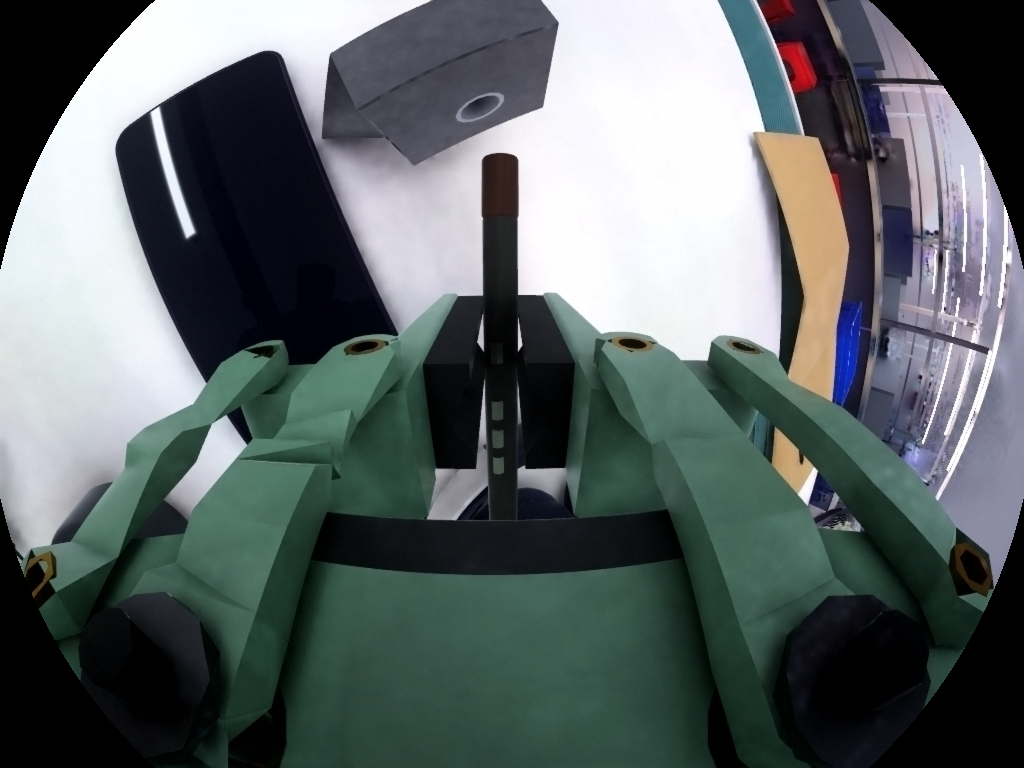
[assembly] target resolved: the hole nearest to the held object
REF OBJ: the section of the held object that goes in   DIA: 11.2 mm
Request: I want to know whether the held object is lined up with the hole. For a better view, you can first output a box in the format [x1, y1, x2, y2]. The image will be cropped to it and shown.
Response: [430, 60, 650, 280]
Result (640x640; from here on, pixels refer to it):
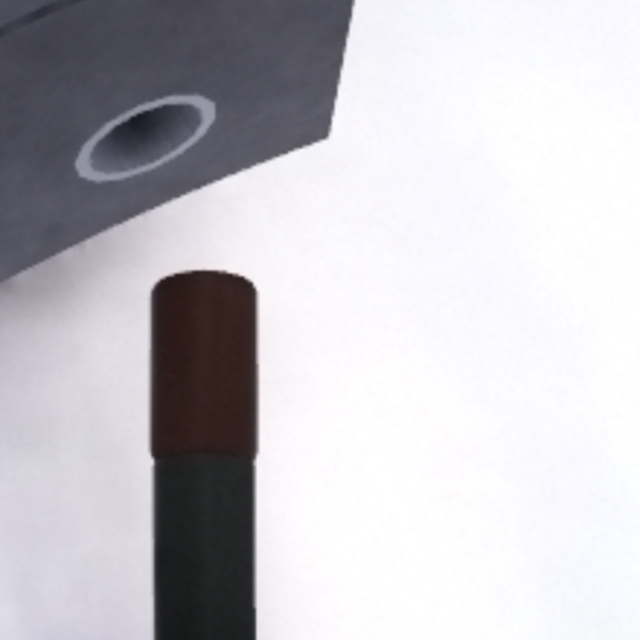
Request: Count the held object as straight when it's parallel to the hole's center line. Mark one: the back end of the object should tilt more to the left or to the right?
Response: right
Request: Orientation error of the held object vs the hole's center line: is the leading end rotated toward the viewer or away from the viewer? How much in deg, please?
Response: 5 degrees away
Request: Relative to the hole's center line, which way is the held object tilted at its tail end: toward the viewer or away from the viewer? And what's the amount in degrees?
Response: 5 degrees toward
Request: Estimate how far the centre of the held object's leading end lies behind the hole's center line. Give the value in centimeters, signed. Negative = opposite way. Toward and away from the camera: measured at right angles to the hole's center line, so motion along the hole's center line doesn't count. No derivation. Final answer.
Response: -0.06
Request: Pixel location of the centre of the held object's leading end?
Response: [204, 282]
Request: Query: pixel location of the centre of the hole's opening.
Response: [146, 139]
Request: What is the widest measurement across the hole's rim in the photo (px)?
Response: 123
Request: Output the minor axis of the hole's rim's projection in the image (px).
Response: 50
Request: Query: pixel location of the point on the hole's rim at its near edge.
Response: [133, 115]
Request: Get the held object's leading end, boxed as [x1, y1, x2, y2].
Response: [150, 265, 257, 299]
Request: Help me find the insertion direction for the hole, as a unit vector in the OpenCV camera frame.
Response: [-0.44, -0.86, -0.26]
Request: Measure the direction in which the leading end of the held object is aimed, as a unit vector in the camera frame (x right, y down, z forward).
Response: [0.00, -0.96, -0.28]
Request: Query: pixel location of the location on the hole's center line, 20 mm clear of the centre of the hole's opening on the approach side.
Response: [228, 283]
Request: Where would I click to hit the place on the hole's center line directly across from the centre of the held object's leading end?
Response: [223, 275]
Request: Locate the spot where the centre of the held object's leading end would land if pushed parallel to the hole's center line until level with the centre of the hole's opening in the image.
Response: [127, 146]
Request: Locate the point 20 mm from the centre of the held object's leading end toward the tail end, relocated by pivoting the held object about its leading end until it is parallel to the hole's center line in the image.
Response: [289, 444]
